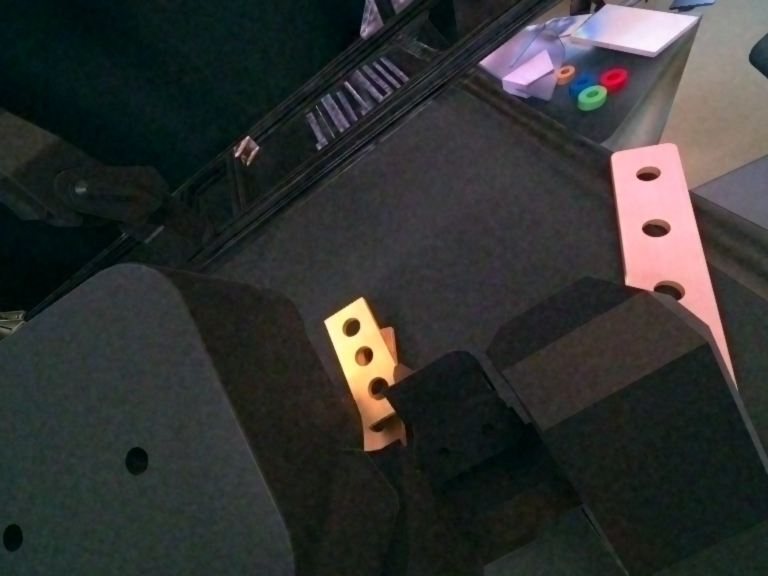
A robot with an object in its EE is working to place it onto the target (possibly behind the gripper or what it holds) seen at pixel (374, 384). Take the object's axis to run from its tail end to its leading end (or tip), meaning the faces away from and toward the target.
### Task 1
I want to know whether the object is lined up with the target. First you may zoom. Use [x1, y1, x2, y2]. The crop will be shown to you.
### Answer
[250, 280, 540, 570]
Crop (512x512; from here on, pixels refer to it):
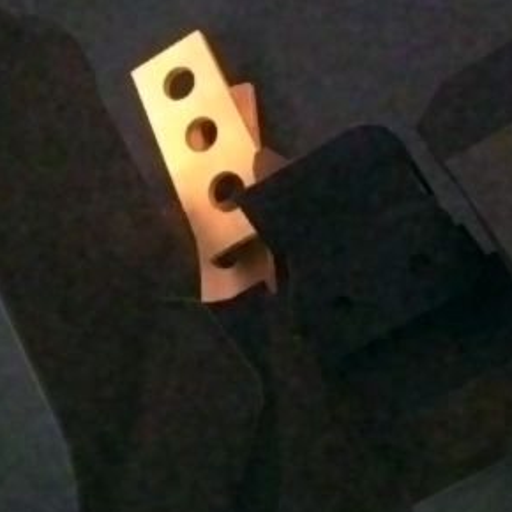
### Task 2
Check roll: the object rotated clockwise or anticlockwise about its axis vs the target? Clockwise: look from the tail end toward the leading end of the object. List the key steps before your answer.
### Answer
Across its leading end, its midline runs from [169, 159] to [243, 114]
Matched to the target, that would run from [166, 146] to [247, 128]
So it's rolled about 19° anticlockwise
Answer: anticlockwise
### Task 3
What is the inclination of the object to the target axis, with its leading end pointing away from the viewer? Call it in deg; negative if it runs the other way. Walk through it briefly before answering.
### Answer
If it were straight, the object would be seen about 33° from end-on
It's seen about 27° from end-on
Its tail end leans 33 - 27 = 6° toward the viewer, so its leading end points away from the viewer
Answer: 6
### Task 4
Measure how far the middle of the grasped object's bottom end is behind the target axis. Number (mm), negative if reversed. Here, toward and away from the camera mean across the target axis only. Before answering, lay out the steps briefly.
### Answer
Leading end at [206, 137], target at [220, 184]
Gap along the axis ≈ 15.3 mm
Pushed straight on, it lands at [226, 148]
Its miss has a component of 8.7 px away from the viewer
Scale that way ≈ 2.47 px/mm
Offset = 8.7 / 2.47 = 3.5 mm
Answer: 3.5
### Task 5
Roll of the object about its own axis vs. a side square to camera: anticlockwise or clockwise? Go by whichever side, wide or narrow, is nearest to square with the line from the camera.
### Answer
clockwise
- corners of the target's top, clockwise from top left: [179, 100], [249, 80], [272, 294], [187, 305]
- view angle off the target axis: 30°
